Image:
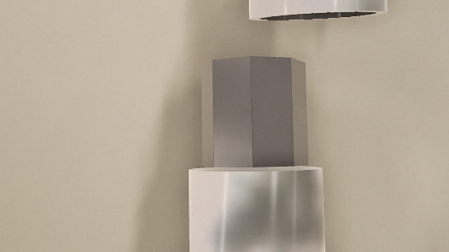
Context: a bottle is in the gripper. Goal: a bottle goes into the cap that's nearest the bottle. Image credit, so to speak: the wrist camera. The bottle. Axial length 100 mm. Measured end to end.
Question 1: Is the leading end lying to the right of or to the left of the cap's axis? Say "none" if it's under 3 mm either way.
Left

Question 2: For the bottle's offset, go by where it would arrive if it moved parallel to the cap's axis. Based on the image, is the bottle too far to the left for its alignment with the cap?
Yes

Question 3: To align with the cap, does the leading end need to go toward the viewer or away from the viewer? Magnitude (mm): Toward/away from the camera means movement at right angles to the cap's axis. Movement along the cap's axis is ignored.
Unclear from this view: probably between 10 mm toward and 1 mm away. A closer look or another angle would help.

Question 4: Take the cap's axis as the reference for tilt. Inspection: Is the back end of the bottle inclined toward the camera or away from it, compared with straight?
The back end is inclined 10° toward the camera.

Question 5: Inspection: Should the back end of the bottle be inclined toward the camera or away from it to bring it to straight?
The back end should be inclined 10° away from the camera.
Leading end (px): (252, 64)
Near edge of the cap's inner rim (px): (320, 12)
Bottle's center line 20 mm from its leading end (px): (255, 169)
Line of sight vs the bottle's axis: 82°
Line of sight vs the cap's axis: 87°
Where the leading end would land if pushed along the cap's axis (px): (251, 19)
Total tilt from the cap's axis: 10°
